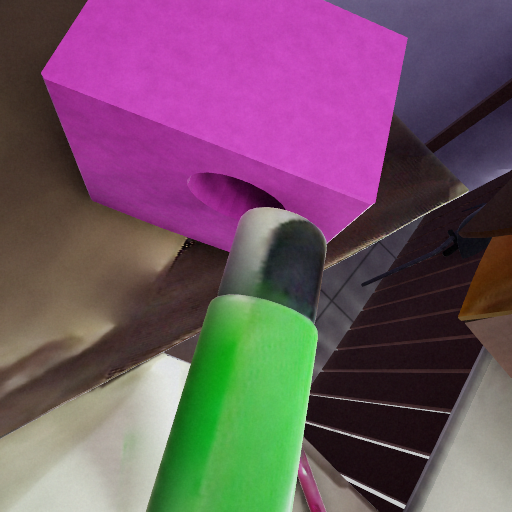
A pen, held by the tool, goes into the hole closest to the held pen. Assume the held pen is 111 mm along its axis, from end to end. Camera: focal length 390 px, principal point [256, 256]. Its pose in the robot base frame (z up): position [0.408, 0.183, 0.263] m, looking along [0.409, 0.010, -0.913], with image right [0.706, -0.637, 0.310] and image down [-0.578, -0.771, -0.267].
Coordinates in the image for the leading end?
[284, 226]
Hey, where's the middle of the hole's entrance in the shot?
[237, 201]
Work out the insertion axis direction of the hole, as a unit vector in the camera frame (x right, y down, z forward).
[0.27, -0.89, 0.35]
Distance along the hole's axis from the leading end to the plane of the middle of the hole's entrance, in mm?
6.8 mm
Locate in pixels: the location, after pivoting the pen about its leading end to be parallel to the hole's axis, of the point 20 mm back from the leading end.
[258, 318]
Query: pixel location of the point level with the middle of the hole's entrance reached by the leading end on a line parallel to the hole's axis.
[292, 199]
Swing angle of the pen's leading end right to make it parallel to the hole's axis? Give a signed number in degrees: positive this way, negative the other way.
2
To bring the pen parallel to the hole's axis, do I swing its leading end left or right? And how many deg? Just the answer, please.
Right, 2°
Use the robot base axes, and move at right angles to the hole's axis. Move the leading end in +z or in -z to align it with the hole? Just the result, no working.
-z
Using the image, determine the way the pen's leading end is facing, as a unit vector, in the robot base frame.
[0.84, 0.52, -0.15]
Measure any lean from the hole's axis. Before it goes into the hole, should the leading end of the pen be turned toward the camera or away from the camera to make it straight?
toward
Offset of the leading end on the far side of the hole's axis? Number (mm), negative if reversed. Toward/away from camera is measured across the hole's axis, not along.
-8.5
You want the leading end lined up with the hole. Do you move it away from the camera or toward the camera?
Away
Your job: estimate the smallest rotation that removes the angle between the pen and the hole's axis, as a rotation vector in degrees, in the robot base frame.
[5, -8, 0]
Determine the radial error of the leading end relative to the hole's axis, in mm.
14.3 mm
